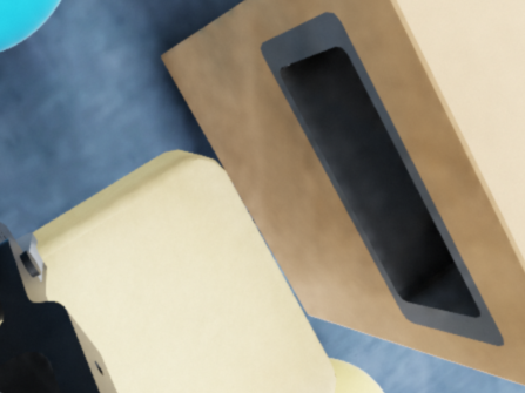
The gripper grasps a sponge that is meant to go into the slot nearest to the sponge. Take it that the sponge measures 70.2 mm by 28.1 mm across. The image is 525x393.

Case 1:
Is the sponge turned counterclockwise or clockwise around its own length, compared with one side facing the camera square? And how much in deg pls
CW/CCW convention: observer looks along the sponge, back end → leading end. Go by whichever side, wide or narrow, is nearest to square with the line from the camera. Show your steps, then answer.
Across its leading end, its midline runs from (204, 152) to (321, 363)
Square to the camera, that would run from (197, 156) to (335, 372)
So it's rolled about 20° clockwise
=> Clockwise, 20 degrees
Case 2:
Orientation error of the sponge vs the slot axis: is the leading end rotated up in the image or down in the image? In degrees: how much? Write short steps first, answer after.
Leading end at (265, 262)
30 mm back along its center line: (162, 324)
If it were straight, that would be at (166, 329)
The difference has a component of 6.7 px up in the image
At about 4.08 px/mm, that's 6.7 / 4.08 = 1.6 mm
Its back end leans asin(1.6 / 30) = 3° that way, so its leading end points down in the image
=> Down, 3 degrees
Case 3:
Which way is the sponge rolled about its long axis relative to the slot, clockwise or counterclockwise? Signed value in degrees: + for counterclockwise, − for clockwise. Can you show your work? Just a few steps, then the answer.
Across its leading end, its midline runs from (204, 152) to (321, 363)
Matched to the slot, that would run from (203, 152) to (323, 365)
So it's rolled about 2° clockwise
=> -2
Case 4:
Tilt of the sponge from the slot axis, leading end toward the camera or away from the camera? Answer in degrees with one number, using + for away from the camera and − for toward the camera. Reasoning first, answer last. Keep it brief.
If it were straight, the sponge would be seen about 72° from end-on
It's seen about 80° from end-on
Its back end leans 80 - 72 = 8° away from the camera, so its leading end points toward the camera
=> -8
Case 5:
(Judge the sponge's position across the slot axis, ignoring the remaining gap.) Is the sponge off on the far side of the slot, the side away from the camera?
Yes
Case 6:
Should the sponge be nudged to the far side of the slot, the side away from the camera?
No
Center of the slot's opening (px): (375, 188)
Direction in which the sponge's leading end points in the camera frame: [0.85, -0.52, -0.02]
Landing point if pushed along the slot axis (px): (371, 189)
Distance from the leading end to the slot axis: 2.4 mm
